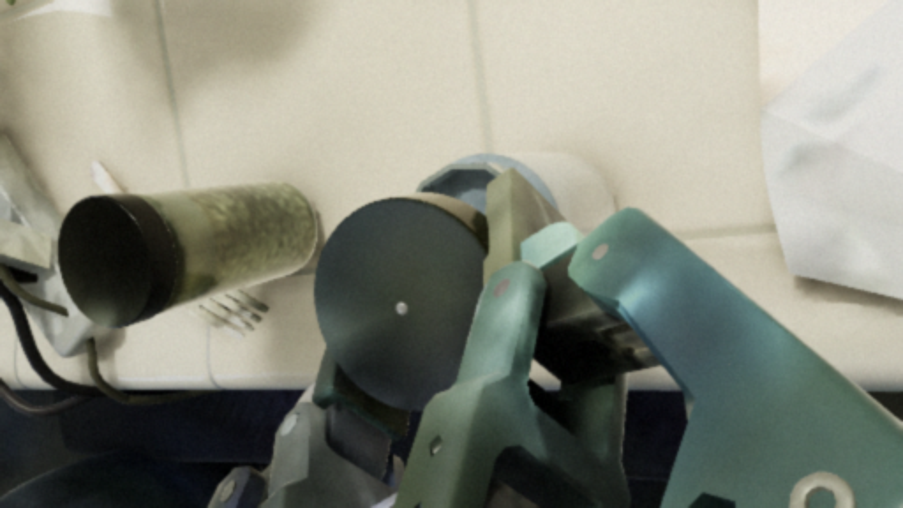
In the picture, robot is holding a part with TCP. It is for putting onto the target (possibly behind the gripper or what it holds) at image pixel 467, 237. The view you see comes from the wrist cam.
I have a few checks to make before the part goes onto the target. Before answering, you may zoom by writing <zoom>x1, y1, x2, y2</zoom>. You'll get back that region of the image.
<zoom>320, 100, 720, 500</zoom>
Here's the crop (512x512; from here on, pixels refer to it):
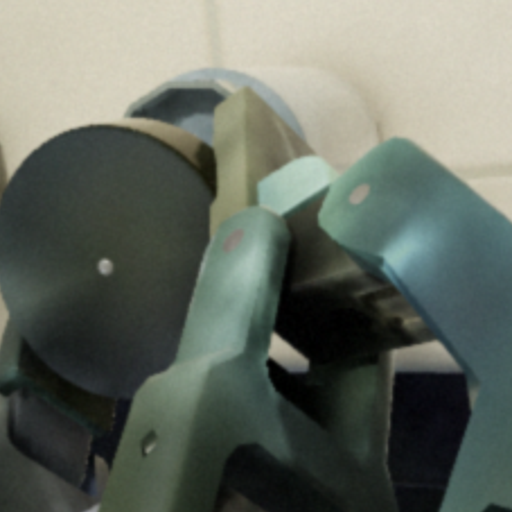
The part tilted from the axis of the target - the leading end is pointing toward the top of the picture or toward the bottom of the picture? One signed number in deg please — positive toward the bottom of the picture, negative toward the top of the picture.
-2
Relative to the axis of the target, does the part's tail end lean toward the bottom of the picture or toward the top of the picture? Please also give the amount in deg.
2 degrees down
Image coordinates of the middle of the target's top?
(189, 175)
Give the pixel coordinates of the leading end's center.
(141, 249)
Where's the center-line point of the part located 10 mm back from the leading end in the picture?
(113, 263)
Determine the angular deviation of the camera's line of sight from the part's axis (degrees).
30
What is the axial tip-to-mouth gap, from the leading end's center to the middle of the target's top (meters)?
0.0286
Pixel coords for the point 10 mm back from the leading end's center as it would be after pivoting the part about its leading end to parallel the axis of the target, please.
(113, 261)
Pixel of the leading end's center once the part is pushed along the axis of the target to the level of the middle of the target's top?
(206, 221)
